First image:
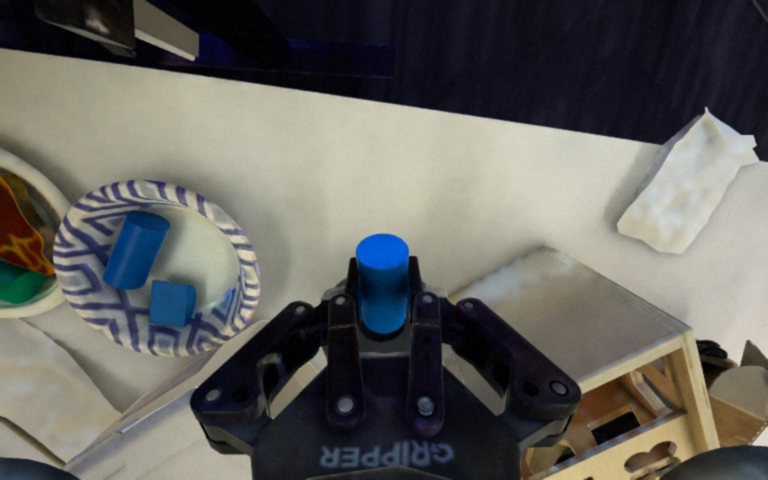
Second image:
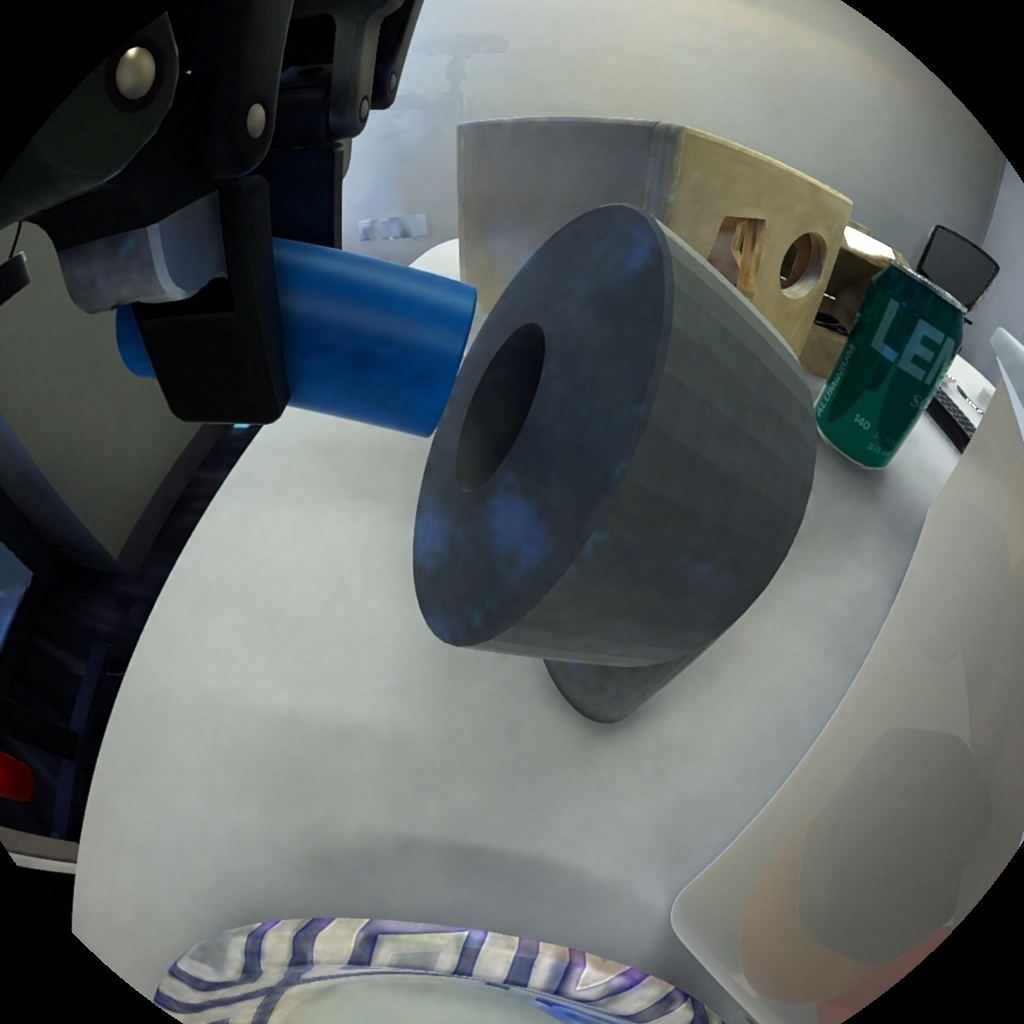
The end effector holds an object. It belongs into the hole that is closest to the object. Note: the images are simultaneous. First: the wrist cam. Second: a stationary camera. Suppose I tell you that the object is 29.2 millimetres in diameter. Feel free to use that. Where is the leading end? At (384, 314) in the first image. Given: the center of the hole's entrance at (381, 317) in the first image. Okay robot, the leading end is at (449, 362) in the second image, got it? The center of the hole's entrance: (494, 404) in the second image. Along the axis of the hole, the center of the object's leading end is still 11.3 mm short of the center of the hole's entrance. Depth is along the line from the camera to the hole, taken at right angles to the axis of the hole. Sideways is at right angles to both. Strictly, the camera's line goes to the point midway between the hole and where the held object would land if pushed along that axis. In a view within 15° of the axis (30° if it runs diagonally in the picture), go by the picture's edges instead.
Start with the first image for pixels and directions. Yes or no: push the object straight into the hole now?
No. Tilt the object's tail end 7° toward the viewer, pivoting on its leading end. Move the object 4 mm away from the viewer. Then slide it straight in.
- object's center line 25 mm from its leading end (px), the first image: (383, 290)
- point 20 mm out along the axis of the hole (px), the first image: (381, 303)
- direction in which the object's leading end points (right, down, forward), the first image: [0.02, 0.75, 0.66]
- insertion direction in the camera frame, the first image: [0.00, 0.67, 0.74]
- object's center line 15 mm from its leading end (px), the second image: (370, 341)
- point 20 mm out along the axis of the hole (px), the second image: (396, 365)
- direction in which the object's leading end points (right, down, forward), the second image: [0.92, 0.20, 0.34]
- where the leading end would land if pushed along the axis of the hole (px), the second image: (503, 385)
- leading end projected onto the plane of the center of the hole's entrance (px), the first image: (384, 322)
